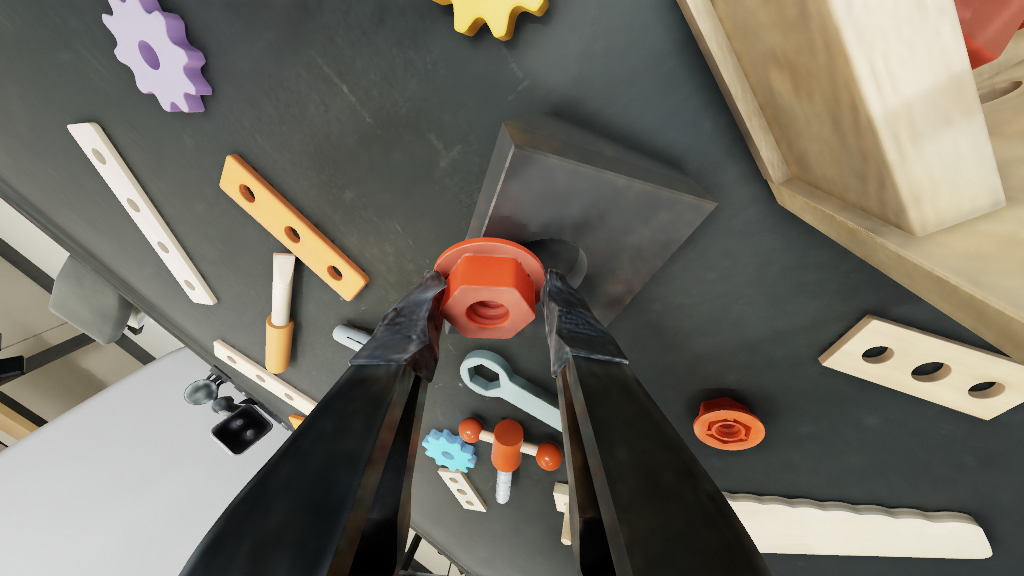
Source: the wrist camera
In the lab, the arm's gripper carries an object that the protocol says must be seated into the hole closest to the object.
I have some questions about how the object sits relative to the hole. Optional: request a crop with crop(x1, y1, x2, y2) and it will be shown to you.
crop(230, 50, 670, 490)
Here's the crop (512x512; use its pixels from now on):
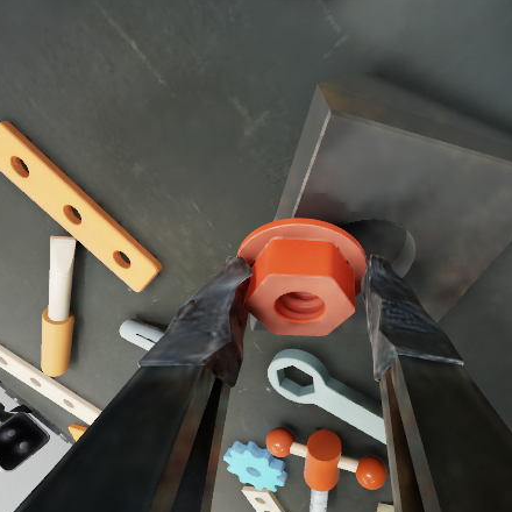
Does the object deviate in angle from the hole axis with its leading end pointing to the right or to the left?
right
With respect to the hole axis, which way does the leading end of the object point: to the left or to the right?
right
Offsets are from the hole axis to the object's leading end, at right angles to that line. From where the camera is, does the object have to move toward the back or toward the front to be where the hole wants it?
back
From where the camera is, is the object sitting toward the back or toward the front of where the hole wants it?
front
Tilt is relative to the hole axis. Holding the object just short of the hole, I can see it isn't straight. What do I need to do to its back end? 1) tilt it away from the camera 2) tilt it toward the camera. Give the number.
1
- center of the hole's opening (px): [358, 266]
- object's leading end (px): [302, 267]
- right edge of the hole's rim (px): [415, 248]
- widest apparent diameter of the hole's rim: 119 px
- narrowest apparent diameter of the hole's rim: 77 px
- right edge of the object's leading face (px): [367, 257]
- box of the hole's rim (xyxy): [300, 219, 415, 303]
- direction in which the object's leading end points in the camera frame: [0.00, -0.75, 0.66]
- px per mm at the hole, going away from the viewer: 2.0
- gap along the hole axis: 9.7 mm
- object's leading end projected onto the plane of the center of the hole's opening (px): [297, 242]
